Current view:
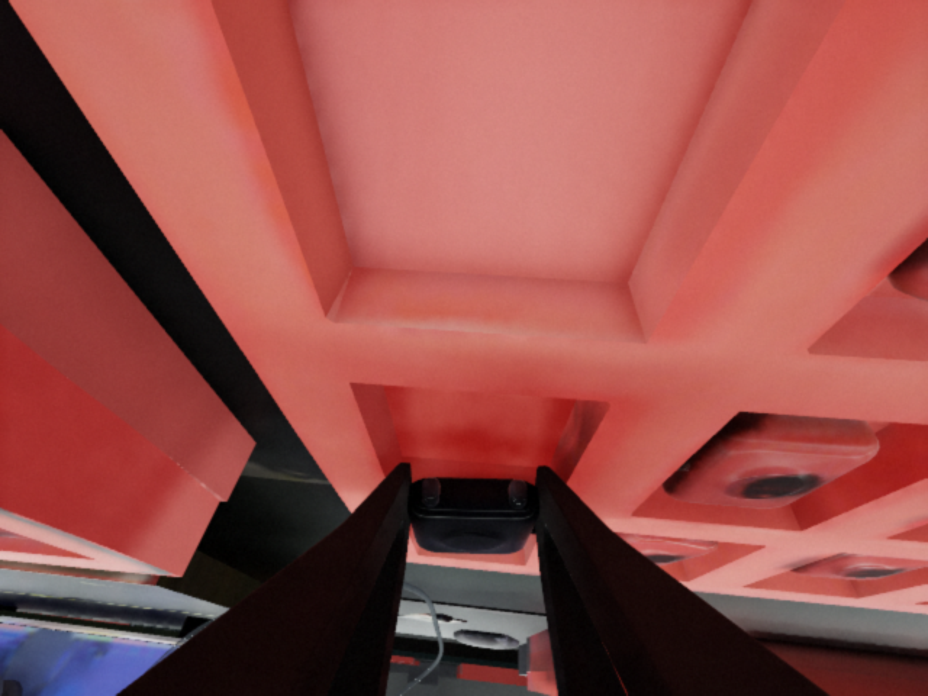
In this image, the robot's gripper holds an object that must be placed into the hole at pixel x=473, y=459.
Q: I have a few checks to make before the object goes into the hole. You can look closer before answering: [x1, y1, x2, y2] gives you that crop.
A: [270, 170, 760, 660]
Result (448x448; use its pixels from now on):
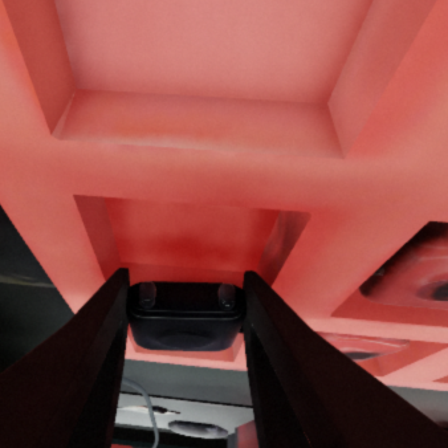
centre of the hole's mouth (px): (186, 265)
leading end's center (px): (185, 306)
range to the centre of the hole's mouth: 10.0 cm
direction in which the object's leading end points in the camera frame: [0.02, -0.76, 0.65]
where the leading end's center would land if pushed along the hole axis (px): (185, 301)
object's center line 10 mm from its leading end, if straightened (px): (182, 339)

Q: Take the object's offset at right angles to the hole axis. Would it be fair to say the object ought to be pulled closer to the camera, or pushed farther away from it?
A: pulled

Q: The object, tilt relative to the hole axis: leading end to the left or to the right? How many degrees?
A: left, 4 degrees

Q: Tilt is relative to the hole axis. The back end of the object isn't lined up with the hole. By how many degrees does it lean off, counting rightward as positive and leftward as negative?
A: +4°

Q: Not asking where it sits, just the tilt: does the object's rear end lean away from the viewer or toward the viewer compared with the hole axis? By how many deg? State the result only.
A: toward, 1 degree
